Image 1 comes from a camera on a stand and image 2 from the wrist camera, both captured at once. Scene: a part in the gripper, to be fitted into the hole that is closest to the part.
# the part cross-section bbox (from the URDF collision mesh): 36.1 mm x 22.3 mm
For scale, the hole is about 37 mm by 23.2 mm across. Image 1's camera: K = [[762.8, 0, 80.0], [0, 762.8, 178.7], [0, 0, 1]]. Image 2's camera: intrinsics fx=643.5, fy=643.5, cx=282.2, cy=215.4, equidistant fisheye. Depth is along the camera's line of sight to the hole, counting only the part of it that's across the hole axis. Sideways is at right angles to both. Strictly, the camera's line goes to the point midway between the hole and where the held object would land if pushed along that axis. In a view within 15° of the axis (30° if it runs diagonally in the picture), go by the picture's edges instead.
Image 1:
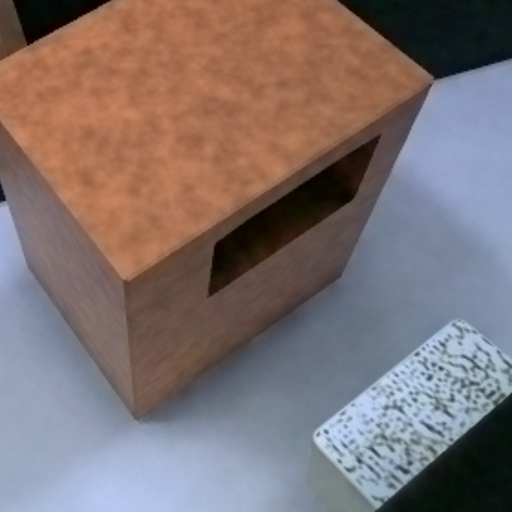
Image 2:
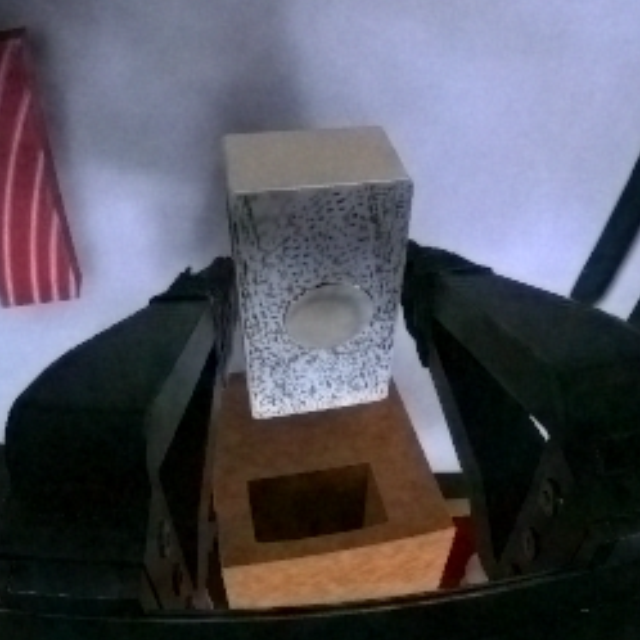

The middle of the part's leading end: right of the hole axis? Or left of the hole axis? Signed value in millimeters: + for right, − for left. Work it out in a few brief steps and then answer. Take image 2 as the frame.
Leading end at (313, 379), hole at (315, 502)
Gap along the axis ≈ 30.6 mm
Pushed straight in, it lands at (313, 450)
Its miss has a component of 2.0 px left
Scale that way ≈ 3.41 px/mm
Offset = 2.0 / 3.41 = 0.6 mm
Answer: -0.6
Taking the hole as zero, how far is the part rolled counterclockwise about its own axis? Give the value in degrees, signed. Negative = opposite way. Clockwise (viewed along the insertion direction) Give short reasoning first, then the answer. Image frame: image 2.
Across its leading end, its midline runs from (248, 388) to (377, 369)
Matched to the hole, that would run from (248, 388) to (376, 368)
So it's rolled about 1° clockwise
Answer: -1
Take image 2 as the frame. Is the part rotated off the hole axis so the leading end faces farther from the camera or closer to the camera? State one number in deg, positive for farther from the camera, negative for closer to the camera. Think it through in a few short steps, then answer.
Leading end at (313, 379)
50 mm back along its center line: (313, 240)
If it were straight, that would be at (311, 219)
The difference has a component of 17.7 px closer to the camera
At about 2.25 px/mm, that's 17.7 / 2.25 = 7.9 mm
Its back end leans asin(7.9 / 50) = 9° that way, so its leading end points farther from the camera
Answer: +9
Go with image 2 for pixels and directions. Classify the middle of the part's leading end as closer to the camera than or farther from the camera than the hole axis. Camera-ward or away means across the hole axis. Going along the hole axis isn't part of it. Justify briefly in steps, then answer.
Image 2: leading end at (313, 379), hole at (315, 502)
Image 1: leading end at (377, 398), hole at (291, 217)
Let g be the gap along the axis, d the offset away from image 2's camera, and s the offset to the right in image 2
s ≈ -0.6 mm
In image 2 it looks 33.9 mm out along the axis: 0.58 g + 0.82 d = 33.9
In image 1 it looks 34.0 mm out along the axis: 0.96 g + 0.23 d - 0.18 s = 34.0
Solving: g = 30.6 mm, d = 19.7 mm
Answer: farther
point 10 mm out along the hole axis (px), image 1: (330, 258)
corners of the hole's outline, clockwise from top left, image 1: (214, 241), (383, 130), (354, 199), (206, 299)
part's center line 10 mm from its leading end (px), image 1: (422, 441)
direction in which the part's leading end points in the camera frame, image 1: [-0.55, -0.58, 0.61]
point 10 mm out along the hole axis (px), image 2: (315, 481)
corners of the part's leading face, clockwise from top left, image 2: (243, 358), (367, 340), (386, 399), (252, 420)
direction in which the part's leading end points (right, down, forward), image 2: [0.03, 0.79, 0.62]
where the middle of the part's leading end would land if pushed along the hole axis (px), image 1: (265, 274)
